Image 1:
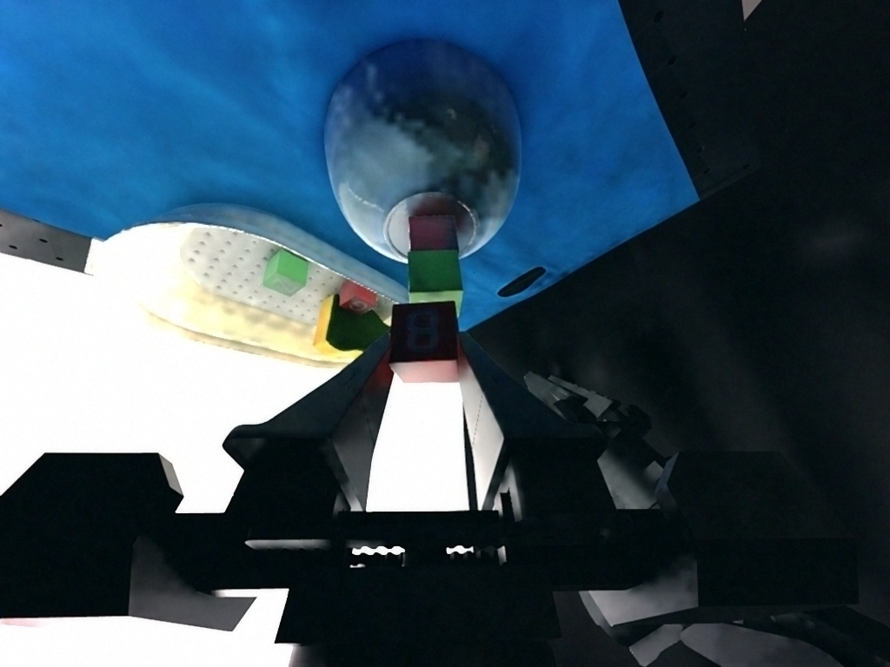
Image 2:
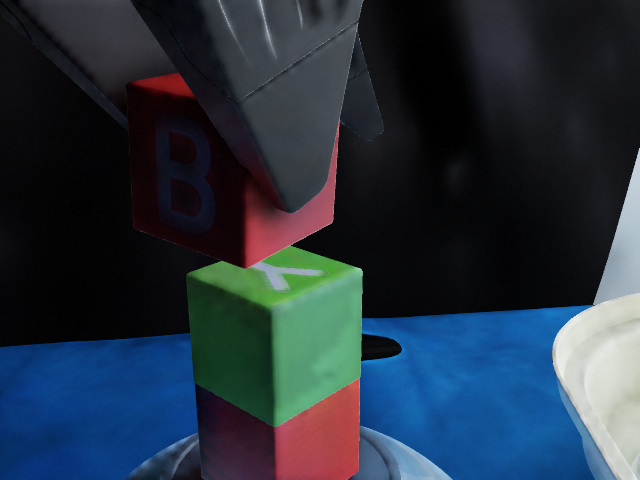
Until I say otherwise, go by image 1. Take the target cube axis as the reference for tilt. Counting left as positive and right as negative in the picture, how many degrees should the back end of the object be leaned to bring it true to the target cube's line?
-5°
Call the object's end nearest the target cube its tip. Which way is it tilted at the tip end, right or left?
right
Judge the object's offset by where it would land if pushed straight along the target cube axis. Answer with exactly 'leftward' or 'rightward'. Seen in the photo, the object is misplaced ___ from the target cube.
leftward
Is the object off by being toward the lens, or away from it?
Toward the lens, 16.0 mm.
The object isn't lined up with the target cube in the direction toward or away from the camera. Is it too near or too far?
Too near
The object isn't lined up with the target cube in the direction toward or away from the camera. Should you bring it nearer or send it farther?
Farther
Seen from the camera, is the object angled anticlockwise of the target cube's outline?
Yes
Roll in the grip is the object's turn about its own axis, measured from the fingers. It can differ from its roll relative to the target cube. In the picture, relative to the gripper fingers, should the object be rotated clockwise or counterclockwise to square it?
It should be rotated clockwise.
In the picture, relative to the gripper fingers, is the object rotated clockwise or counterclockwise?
It's rotated counterclockwise.
